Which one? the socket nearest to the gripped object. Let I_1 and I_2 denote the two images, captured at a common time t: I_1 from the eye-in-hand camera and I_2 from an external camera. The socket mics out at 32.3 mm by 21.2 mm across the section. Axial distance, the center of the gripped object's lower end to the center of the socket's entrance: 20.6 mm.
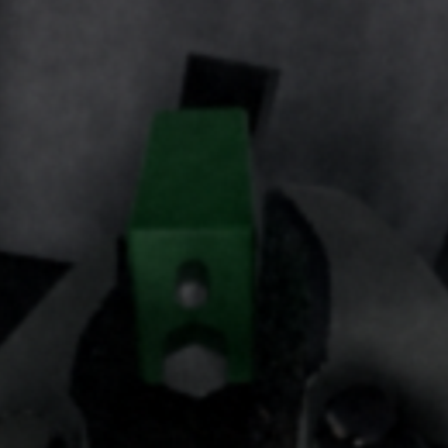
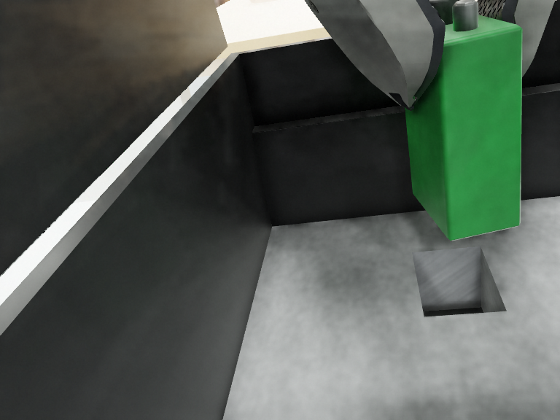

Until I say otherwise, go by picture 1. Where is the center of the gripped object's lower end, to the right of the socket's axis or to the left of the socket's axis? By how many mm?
left, 4 mm
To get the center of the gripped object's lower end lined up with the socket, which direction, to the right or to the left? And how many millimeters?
right, 4 mm
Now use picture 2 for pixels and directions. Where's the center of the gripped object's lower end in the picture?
[462, 210]
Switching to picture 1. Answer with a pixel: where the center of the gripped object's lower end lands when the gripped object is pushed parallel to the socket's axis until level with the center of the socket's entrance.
[204, 139]
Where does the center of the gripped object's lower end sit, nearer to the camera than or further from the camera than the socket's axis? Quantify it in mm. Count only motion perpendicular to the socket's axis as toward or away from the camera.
further, 3 mm
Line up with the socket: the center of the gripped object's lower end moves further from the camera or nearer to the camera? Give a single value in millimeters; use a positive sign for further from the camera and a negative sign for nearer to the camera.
-3
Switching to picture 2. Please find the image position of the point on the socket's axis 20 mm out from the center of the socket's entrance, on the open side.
[451, 218]
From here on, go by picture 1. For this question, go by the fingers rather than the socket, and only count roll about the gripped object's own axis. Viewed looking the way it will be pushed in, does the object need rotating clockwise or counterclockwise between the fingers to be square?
clockwise
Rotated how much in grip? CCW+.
+1.5°
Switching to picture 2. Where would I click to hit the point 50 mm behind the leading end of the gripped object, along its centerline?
[453, 24]
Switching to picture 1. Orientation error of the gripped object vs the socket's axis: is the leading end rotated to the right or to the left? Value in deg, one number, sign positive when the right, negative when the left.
-0.6
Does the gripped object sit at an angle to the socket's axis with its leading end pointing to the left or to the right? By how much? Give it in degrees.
left, 0.6°
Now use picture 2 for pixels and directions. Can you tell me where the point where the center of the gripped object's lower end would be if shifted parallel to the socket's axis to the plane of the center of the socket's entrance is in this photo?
[464, 271]
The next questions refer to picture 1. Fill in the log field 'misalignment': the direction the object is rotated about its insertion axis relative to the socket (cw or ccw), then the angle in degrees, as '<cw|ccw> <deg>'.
ccw 12.2
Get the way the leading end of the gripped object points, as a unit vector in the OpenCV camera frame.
[0.03, -0.54, 0.84]
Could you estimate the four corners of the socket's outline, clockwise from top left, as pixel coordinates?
[187, 51], [282, 69], [250, 199], [164, 183]
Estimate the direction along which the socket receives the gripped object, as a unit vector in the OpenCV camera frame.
[0.04, -0.54, 0.84]
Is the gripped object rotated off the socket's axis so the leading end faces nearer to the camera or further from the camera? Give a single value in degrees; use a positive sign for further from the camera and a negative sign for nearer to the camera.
0.1
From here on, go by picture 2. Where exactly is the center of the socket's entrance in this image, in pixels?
[454, 278]
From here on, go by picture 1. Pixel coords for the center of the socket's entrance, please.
[220, 129]
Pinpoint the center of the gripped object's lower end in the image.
[201, 176]
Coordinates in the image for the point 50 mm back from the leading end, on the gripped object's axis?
[194, 312]
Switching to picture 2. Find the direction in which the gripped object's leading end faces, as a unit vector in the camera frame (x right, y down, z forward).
[0.19, 0.87, 0.45]
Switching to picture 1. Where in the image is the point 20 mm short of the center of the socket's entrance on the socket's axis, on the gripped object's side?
[219, 164]
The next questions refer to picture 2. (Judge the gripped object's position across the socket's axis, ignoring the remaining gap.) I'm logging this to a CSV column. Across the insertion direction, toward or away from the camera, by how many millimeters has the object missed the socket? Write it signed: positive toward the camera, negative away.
-4
